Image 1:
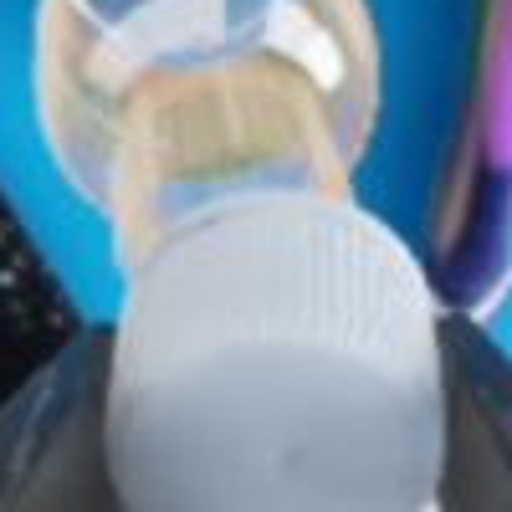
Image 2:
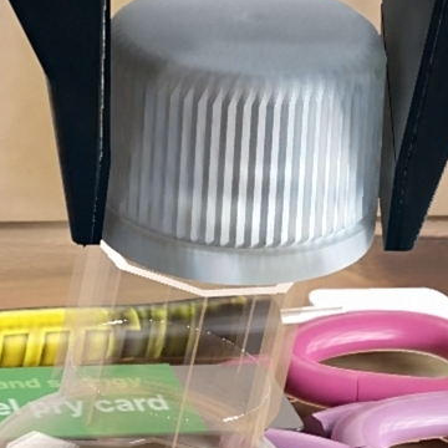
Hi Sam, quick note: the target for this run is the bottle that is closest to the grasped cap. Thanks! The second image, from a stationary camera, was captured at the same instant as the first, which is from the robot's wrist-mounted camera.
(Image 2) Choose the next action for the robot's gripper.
Tilt the grasped cap's rear end 8 degrees right, pivoting on its leading end. Shift the grasped cap 3.5 mm left and 4.6 mm away from the camera. Then push it straight on.

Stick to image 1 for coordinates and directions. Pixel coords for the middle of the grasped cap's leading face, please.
(276,322)

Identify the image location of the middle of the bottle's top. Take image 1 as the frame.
(242,254)

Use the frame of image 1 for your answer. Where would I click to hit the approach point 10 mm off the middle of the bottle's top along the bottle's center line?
(254,309)

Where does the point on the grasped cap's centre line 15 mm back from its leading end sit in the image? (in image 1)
(274,410)

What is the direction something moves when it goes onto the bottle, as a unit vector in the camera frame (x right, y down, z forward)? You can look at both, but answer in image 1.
[-0.15, -0.45, 0.88]

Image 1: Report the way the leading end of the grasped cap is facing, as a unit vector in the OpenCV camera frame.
[-0.01, -0.43, 0.90]

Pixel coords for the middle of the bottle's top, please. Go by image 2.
(198,241)

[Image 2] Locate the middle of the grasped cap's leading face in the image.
(233,223)

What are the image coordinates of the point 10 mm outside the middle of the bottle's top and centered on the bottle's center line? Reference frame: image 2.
(214,163)

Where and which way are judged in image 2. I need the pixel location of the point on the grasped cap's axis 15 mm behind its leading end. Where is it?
(241,100)

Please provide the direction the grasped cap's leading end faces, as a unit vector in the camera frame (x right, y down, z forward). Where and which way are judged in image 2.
[-0.05, 0.89, 0.45]

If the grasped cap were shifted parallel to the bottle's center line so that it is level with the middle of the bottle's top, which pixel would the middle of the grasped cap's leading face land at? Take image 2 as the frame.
(224,265)

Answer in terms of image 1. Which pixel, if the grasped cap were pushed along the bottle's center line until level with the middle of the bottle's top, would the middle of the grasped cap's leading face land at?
(269,292)

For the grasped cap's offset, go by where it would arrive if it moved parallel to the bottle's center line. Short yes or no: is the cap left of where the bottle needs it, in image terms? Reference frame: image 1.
No

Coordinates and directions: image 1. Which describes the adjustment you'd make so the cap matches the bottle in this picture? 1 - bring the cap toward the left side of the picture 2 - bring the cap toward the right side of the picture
1
